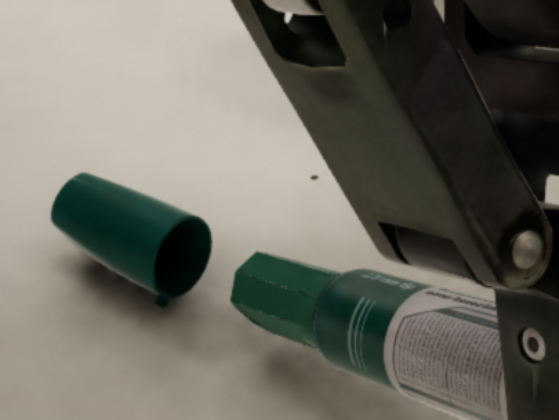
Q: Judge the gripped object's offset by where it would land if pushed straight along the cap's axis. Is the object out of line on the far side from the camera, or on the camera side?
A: On the far side from the camera, 2.1 mm.
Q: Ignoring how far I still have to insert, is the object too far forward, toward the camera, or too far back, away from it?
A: It's too far back.
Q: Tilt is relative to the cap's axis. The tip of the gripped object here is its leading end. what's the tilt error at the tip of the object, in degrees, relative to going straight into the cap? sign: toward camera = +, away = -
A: -17.6°
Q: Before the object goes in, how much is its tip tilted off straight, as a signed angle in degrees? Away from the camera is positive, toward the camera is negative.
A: +17.6°
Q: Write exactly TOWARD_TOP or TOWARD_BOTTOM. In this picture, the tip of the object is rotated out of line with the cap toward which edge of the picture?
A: TOWARD_BOTTOM
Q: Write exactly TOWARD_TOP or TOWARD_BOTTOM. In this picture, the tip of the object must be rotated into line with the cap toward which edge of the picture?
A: TOWARD_TOP
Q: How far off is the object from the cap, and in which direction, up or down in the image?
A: 1.4 mm up
